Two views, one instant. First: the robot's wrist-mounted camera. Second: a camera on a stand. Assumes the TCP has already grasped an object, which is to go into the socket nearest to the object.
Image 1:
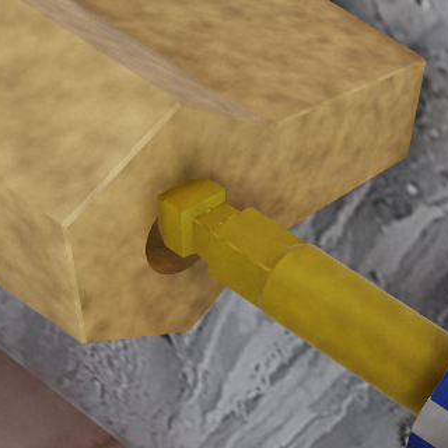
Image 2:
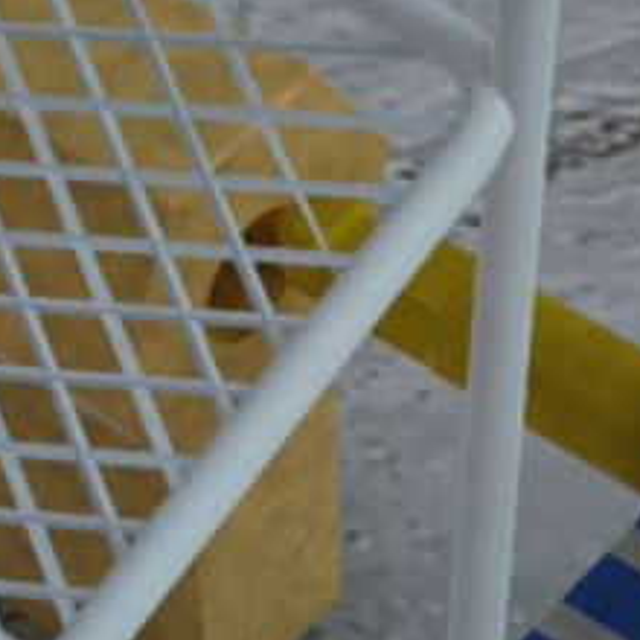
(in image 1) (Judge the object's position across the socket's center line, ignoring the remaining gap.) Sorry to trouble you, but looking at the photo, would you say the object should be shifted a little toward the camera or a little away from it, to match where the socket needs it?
away

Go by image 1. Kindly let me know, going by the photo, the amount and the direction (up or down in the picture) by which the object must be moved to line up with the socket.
Down, 3 mm

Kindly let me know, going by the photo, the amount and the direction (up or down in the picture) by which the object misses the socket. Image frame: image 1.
Up, 3 mm
